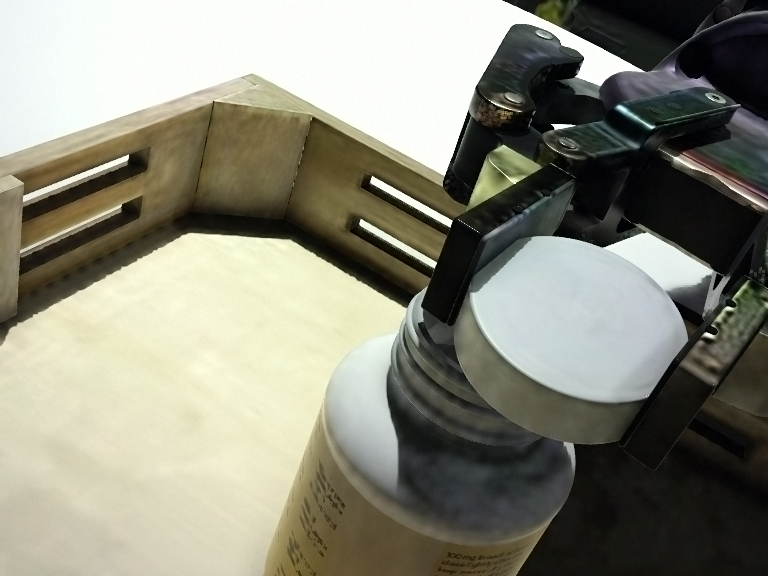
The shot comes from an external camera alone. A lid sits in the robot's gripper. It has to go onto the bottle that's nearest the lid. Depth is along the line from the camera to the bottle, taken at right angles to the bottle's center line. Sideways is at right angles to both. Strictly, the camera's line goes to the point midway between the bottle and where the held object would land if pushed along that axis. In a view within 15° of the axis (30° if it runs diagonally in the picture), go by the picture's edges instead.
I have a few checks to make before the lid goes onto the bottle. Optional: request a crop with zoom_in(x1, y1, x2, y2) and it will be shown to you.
zoom_in(280, 100, 690, 510)
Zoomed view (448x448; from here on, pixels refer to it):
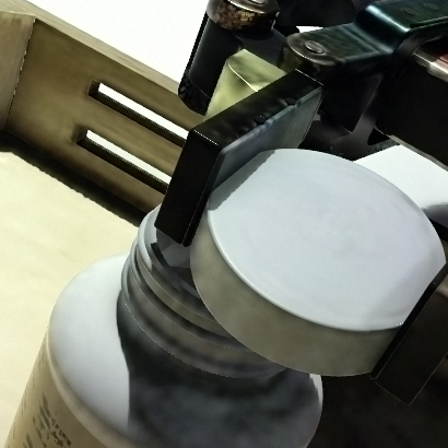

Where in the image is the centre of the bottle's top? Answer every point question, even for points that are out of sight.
(237,254)

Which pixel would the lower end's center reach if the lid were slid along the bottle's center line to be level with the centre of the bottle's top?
(290,302)

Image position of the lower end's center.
(304,277)

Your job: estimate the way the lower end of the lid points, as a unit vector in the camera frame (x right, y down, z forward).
[-0.17, 0.69, 0.70]

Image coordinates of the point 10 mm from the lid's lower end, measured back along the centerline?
(324,237)

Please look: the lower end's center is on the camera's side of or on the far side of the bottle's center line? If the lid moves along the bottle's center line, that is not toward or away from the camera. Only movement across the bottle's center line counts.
Camera's side

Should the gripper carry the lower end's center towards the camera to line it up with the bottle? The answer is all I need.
No

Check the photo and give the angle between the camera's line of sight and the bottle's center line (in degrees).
56°

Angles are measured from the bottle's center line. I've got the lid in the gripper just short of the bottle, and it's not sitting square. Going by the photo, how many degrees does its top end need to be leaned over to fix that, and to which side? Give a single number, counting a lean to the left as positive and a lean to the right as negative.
-3°

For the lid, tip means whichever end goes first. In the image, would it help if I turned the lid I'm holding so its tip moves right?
No

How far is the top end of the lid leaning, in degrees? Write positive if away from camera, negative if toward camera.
-11°

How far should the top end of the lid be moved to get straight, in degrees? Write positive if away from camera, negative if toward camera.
+11°
